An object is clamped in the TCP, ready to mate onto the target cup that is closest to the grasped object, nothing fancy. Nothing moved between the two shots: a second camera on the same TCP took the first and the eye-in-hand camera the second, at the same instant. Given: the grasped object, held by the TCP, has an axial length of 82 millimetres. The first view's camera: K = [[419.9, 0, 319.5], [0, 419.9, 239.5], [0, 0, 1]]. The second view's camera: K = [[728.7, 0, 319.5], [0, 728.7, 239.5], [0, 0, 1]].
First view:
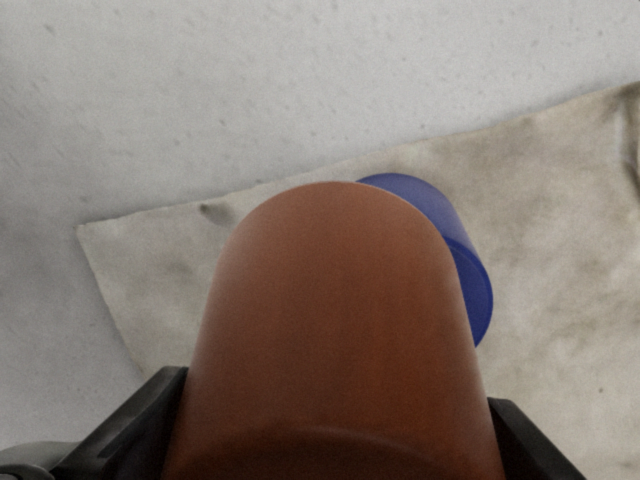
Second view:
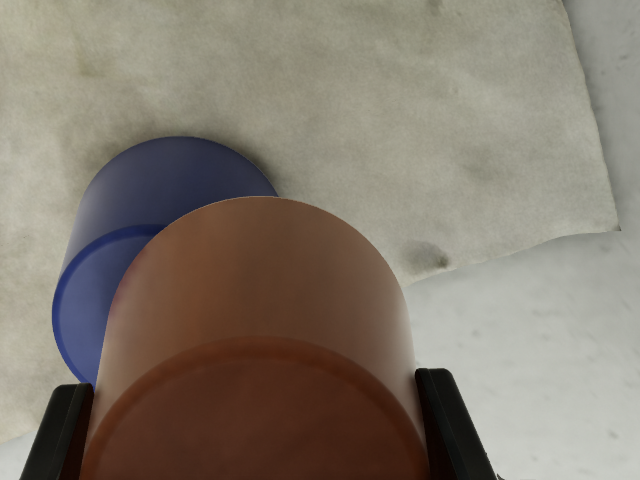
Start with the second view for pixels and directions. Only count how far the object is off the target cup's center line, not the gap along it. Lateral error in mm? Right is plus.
28.2 mm
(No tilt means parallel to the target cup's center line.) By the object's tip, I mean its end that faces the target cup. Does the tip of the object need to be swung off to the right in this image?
No.
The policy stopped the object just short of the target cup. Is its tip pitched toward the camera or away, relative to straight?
Its tip is pitched away from the camera.
